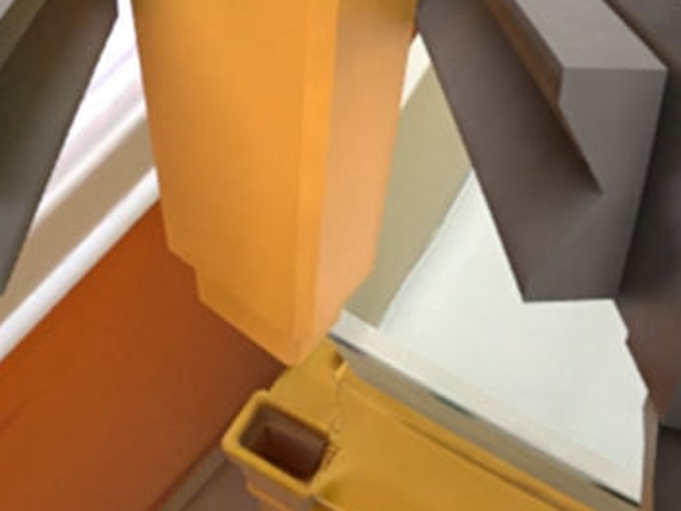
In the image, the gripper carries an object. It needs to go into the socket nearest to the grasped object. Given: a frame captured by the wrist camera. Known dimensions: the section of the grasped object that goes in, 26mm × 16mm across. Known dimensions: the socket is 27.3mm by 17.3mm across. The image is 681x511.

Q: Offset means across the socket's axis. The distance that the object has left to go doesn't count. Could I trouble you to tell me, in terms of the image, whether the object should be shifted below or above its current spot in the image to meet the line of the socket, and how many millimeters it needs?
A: Below, 7 mm
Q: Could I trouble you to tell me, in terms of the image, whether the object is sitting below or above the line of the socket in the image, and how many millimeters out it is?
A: Above, 7 mm
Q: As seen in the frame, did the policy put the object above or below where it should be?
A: Above
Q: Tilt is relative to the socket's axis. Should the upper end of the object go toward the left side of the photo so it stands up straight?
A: Yes
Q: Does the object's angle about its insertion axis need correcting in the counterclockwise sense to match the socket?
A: Yes.
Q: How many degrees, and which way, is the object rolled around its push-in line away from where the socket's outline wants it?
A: 7° clockwise.
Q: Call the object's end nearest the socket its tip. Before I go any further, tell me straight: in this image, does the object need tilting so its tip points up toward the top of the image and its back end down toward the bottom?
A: Yes
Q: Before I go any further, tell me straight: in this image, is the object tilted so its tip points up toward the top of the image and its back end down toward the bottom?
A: No
